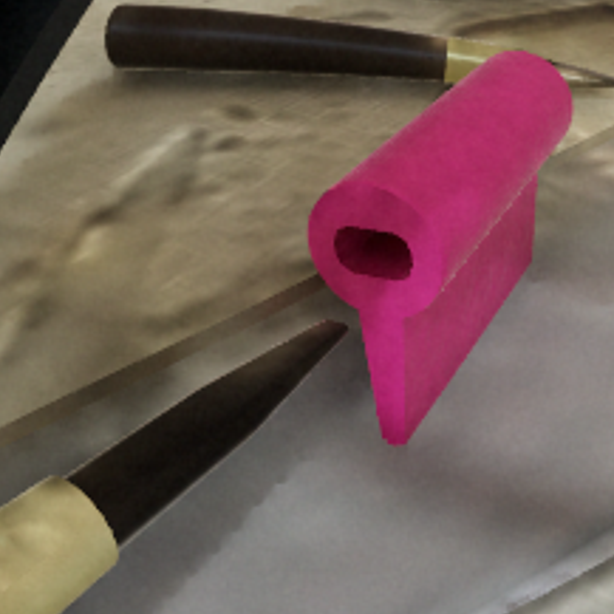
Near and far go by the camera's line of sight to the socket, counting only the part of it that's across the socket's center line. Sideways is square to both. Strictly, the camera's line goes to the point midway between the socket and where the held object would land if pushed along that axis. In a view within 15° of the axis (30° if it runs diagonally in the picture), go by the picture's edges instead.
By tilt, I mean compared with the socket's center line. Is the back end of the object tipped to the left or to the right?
left

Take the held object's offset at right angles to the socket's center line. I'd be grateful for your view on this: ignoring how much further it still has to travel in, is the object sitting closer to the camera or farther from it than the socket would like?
farther
